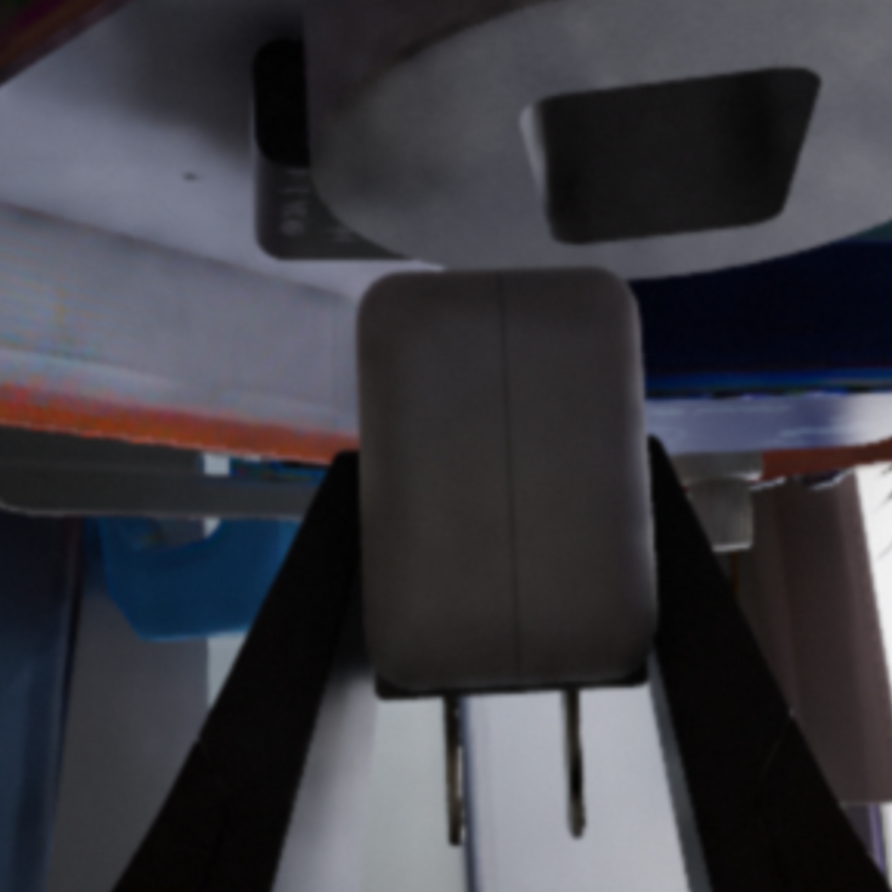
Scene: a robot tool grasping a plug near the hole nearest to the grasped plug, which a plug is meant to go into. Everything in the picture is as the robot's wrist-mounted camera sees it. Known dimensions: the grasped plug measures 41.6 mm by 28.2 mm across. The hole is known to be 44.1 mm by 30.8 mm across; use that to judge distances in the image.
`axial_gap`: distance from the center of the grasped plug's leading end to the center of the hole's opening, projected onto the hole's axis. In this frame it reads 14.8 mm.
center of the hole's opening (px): [667, 170]
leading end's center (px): [490, 303]
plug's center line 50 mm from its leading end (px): [511, 752]
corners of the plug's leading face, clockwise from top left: [365, 262], [625, 254], [585, 333], [387, 340]
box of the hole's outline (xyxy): [513, 61, 827, 248]
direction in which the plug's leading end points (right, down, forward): [-0.05, -0.99, 0.12]
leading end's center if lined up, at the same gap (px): [679, 291]
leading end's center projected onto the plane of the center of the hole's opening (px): [482, 181]
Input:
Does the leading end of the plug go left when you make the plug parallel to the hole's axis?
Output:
yes
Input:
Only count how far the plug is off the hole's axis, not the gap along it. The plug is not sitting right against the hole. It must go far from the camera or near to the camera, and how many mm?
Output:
Far from the camera, by 2.4 mm.
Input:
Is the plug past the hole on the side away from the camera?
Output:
No
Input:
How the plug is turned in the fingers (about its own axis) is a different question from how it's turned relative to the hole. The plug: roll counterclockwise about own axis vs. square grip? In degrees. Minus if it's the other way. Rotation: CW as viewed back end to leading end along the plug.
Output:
-7
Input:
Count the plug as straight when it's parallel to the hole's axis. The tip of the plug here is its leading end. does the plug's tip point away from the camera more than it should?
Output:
no
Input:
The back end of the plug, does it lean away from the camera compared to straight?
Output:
Yes
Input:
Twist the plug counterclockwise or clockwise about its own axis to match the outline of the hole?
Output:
counterclockwise
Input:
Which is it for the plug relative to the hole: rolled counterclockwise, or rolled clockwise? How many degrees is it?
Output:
clockwise, 10°
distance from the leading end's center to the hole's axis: 21.8 mm
